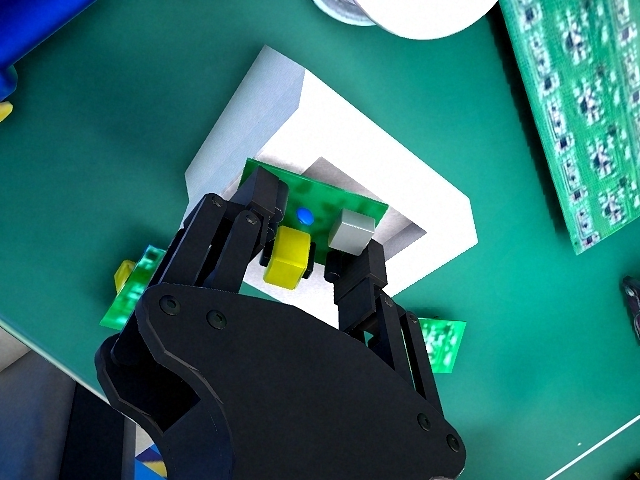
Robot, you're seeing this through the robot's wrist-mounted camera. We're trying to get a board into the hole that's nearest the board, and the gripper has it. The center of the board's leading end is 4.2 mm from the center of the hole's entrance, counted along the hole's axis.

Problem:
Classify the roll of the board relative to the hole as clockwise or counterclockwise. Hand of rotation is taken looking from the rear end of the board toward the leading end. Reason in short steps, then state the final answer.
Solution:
Across its leading end, its midline runs from [235, 197] to [367, 239]
Matched to the hole, that would run from [244, 180] to [354, 252]
So it's rolled about 20° counterclockwise
Final answer: counterclockwise
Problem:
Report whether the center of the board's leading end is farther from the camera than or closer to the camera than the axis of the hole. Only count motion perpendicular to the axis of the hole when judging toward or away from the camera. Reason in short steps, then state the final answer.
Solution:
Leading end at [302, 218], hole at [340, 225]
Gap along the axis ≈ 4.2 mm
Pushed straight in, it lands at [303, 210]
Its miss has a component of 11.7 px closer to the camera
Scale that way ≈ 2.08 px/mm
Offset = 11.7 / 2.08 = 5.6 mm
Final answer: closer
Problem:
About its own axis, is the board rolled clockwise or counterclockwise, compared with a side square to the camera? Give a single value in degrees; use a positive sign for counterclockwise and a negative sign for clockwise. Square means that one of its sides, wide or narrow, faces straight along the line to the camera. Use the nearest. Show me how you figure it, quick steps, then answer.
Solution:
Across its leading end, its midline runs from [235, 197] to [367, 239]
Square to the camera, that would run from [233, 207] to [371, 230]
So it's rolled about 11° clockwise
Final answer: -11
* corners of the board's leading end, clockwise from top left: [247, 156], [389, 204], [348, 270], [224, 232]
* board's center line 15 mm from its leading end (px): [297, 250]
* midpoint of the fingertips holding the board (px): [307, 226]
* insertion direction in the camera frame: [0.07, -0.71, 0.70]
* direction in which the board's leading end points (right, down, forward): [0.09, -0.71, 0.70]
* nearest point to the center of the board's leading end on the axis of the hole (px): [340, 234]
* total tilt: 1°
